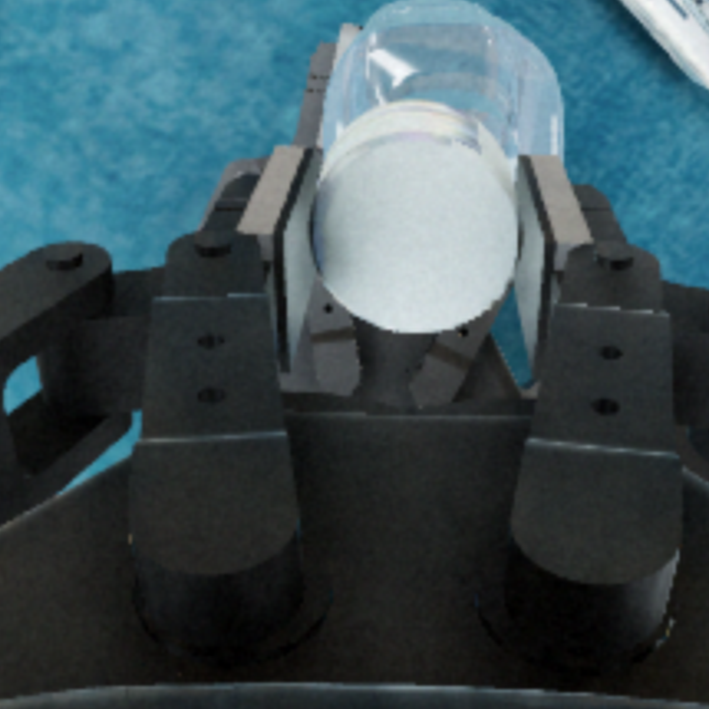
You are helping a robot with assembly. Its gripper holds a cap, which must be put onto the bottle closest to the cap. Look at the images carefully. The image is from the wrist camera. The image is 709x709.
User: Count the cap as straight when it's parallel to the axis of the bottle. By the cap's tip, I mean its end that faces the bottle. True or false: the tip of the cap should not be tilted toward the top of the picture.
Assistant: True
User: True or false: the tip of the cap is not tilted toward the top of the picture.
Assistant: False
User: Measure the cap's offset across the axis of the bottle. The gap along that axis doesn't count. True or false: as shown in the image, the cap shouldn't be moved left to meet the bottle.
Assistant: True
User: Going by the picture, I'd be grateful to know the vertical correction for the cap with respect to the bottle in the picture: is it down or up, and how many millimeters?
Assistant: Up, 1.6 mm
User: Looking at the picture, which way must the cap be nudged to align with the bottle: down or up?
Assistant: Up
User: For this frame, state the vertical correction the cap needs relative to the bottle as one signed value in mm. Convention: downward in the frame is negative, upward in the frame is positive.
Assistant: +1.6 mm
